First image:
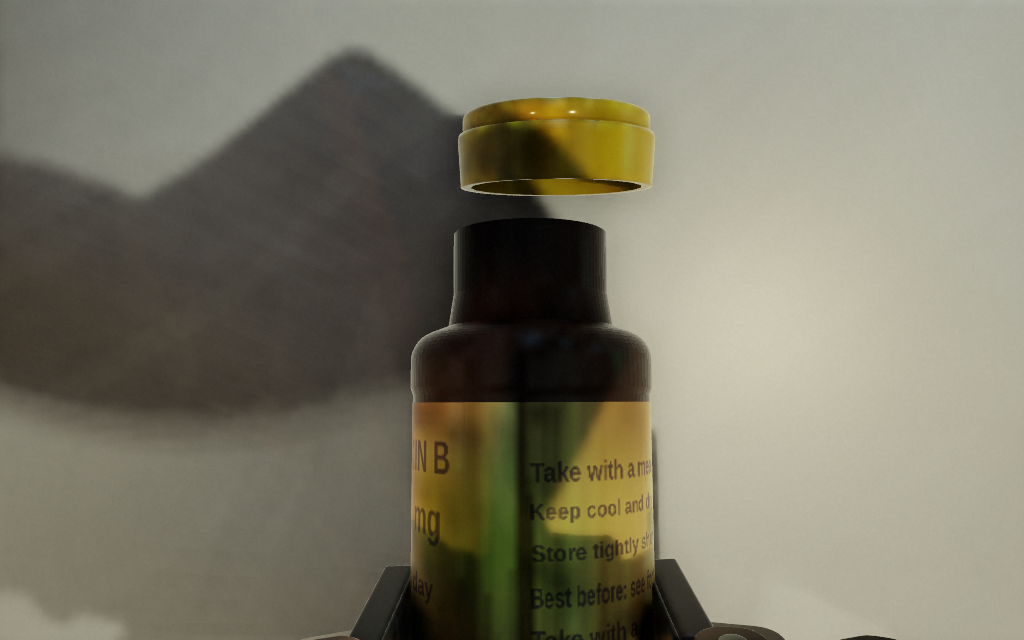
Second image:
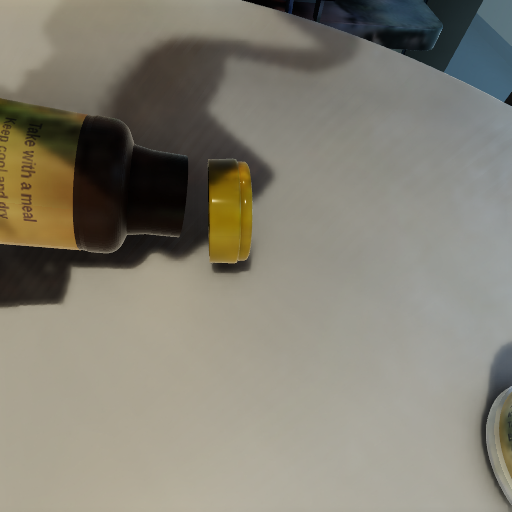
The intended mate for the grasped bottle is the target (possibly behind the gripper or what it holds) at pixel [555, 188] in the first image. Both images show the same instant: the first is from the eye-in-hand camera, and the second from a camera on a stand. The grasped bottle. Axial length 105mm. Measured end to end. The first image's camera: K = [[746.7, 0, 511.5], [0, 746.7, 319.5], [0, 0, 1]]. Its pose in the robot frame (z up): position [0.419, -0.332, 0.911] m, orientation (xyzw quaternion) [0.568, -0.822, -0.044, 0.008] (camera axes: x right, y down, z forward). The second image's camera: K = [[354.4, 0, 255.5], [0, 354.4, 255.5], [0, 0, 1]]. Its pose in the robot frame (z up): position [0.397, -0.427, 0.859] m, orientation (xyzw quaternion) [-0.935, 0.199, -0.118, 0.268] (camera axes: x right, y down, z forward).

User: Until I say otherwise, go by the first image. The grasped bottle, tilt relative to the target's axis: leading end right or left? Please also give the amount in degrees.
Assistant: left, 0.5 degrees

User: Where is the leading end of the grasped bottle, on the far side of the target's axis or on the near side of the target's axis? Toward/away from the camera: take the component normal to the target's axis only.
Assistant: near side

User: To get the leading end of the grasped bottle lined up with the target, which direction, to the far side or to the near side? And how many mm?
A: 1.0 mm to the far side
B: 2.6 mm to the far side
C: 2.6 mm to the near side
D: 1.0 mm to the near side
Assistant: B

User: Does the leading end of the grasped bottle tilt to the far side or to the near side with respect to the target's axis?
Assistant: far side

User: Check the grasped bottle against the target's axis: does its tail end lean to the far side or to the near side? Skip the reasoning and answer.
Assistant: near side

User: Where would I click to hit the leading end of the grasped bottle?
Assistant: [530, 236]

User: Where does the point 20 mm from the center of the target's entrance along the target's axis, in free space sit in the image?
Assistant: [555, 281]

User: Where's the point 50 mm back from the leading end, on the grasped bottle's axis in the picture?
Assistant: [531, 476]

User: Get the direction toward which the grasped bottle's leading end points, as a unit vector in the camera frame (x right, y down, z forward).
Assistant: [0.00, -0.99, 0.11]

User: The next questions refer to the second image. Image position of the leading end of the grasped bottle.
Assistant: [182, 197]

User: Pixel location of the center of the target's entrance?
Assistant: [208, 211]

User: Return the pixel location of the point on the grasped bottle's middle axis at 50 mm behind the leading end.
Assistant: [39, 178]

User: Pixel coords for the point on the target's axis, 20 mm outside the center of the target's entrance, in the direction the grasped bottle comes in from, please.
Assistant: [157, 211]

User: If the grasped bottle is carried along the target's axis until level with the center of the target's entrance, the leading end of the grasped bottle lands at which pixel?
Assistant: [208, 197]

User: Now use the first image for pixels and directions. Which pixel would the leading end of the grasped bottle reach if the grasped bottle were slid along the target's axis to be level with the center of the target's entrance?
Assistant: [529, 187]

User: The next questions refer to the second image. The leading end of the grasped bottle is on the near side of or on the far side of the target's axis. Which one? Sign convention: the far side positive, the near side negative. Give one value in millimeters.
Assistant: +1.7

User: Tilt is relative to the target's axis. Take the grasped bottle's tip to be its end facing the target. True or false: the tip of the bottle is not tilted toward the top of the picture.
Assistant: True

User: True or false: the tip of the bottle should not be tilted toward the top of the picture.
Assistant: False
